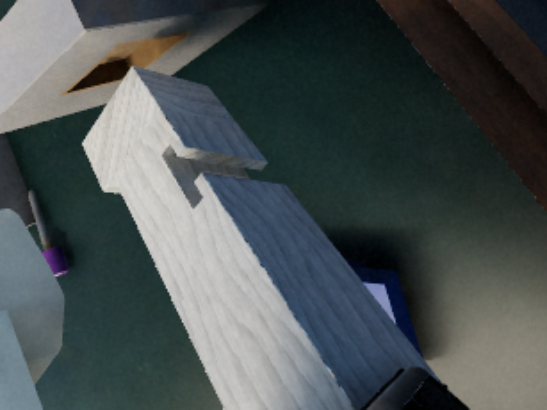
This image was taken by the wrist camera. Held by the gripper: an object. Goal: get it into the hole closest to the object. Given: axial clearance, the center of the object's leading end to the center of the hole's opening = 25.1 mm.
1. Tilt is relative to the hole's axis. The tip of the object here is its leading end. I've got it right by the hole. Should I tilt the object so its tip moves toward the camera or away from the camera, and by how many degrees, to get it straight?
Tip toward the camera, 32°

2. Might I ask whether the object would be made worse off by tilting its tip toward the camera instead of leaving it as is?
No

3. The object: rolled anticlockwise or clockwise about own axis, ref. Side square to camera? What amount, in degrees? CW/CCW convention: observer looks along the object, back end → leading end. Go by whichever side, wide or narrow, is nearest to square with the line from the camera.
Anticlockwise, 34 degrees

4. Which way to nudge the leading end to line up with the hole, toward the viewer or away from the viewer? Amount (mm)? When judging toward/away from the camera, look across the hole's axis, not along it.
Hard to tell from this view: probably between 4 mm away and 18 mm away. I'd look again from closer, or from another side.

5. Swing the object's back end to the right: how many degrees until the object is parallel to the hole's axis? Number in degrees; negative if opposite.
-4

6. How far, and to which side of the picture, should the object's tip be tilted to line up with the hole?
4° to the right

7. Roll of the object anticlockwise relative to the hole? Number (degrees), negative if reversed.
-8

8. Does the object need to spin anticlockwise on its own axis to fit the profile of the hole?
Yes

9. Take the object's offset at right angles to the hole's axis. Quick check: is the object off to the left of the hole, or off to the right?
It's off to the left.

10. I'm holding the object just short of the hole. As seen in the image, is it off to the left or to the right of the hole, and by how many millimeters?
To the left, 3 mm
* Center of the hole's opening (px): (127, 63)
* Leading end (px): (145, 114)
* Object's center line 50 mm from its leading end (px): (203, 209)
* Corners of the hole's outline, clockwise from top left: (65, 93), (120, 46), (188, 33), (133, 76)
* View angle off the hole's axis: 76 degrees
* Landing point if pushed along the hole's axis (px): (120, 62)
